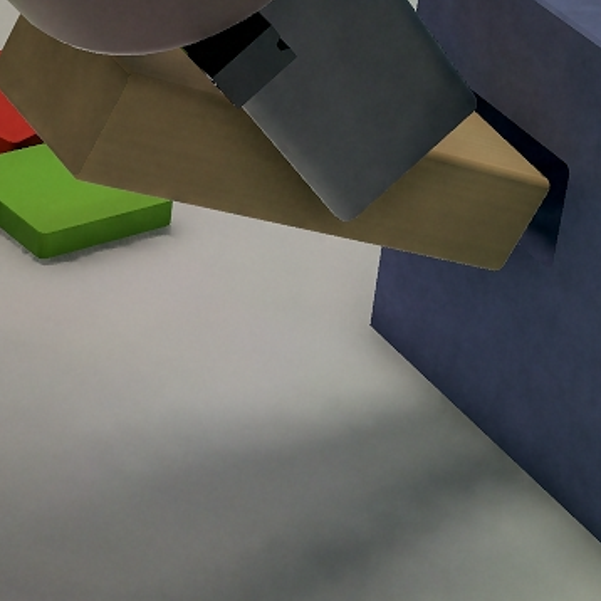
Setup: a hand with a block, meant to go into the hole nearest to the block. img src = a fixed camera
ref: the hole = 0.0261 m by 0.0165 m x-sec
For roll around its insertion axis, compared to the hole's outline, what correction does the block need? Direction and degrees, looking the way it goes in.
Counterclockwise 5°
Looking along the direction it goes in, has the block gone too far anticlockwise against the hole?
No
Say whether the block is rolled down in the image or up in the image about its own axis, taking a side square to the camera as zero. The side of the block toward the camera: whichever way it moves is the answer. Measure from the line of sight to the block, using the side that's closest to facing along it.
down
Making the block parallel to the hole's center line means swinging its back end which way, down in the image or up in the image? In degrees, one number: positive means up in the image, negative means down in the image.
-17
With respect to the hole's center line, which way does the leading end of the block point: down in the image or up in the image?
down
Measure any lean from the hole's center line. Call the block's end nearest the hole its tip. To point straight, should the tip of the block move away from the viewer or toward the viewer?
toward
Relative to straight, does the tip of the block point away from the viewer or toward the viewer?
away
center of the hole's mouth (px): (507, 176)
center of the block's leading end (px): (479, 182)
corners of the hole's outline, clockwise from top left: (465, 84), (570, 166), (551, 271), (448, 185)
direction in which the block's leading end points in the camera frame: [0.70, 0.14, 0.70]
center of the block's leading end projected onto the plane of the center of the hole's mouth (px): (506, 177)
